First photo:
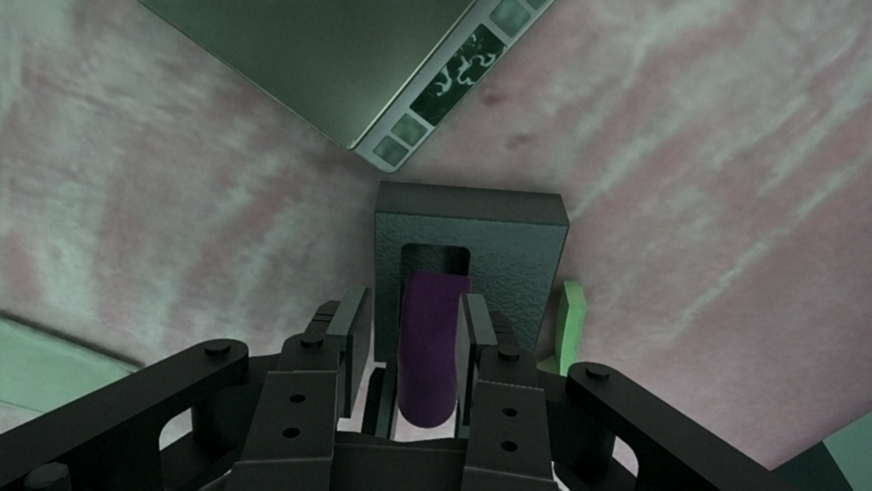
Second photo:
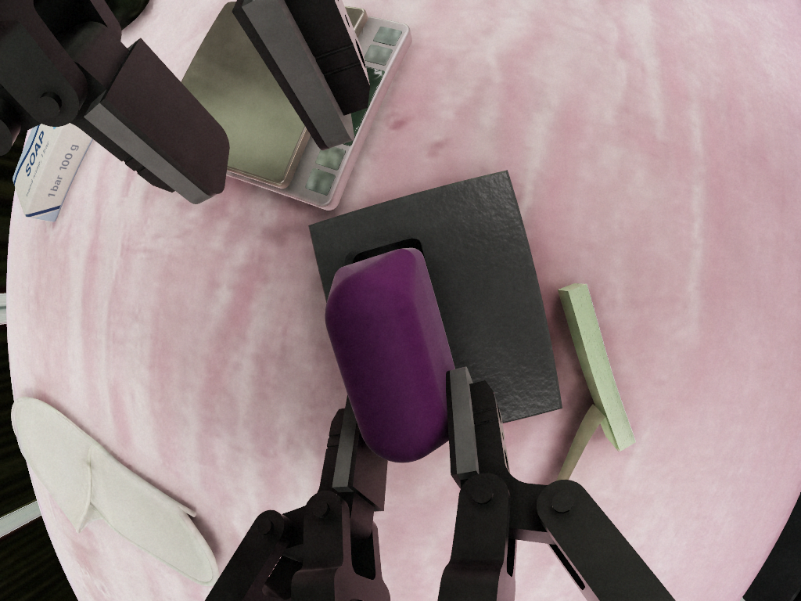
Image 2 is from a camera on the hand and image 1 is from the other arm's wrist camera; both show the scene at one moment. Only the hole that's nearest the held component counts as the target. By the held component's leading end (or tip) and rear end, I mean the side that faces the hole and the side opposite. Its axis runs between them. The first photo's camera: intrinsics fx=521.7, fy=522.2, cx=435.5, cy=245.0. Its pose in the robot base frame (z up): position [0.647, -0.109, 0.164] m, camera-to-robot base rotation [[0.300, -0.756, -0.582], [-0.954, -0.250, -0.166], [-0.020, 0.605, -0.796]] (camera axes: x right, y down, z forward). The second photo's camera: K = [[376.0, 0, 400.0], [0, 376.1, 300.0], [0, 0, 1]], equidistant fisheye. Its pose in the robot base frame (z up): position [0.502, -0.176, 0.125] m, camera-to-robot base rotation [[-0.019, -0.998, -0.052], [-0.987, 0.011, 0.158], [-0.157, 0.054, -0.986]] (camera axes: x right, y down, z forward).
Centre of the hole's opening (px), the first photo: (431, 301)
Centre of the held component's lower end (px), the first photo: (436, 321)
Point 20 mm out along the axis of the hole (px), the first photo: (429, 332)
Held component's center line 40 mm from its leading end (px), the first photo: (425, 397)
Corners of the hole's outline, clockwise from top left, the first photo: (400, 242), (472, 247), (456, 351), (396, 347)
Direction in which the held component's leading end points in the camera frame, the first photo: [0.11, -0.66, 0.74]
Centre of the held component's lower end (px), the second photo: (408, 341)
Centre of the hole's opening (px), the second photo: (400, 328)
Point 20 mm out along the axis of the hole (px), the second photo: (391, 335)
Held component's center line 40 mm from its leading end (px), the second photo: (378, 381)
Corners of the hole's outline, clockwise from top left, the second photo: (341, 253), (418, 232), (459, 402), (384, 417)
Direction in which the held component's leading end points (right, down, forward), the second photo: [0.22, -0.15, 0.96]
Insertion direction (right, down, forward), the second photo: [0.16, -0.05, 0.99]
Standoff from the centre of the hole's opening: 8.1 mm
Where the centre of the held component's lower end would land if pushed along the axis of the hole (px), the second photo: (411, 338)
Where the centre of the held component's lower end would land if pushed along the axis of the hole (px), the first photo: (437, 309)
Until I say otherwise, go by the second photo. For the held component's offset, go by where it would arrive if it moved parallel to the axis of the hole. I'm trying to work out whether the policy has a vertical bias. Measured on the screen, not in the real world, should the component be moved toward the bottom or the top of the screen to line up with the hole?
Top
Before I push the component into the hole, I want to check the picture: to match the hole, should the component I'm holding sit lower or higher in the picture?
higher
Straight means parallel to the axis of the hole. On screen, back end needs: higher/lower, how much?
Higher, 6°
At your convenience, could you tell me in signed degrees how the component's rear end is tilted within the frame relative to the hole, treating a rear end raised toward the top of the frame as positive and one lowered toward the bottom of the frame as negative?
-6°
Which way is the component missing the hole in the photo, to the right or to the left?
It's missing it to the right.
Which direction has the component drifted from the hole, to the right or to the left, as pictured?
It has drifted to the right.
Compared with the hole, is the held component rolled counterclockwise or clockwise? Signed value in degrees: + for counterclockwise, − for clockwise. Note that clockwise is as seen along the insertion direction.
1
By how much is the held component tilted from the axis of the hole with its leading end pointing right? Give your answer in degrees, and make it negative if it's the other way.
4
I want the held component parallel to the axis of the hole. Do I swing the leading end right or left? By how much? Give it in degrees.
Left, 4°
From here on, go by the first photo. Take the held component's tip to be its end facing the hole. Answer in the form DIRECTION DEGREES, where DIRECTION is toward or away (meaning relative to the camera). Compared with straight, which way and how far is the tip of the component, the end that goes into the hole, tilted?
toward 4
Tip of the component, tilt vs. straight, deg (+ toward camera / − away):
4°
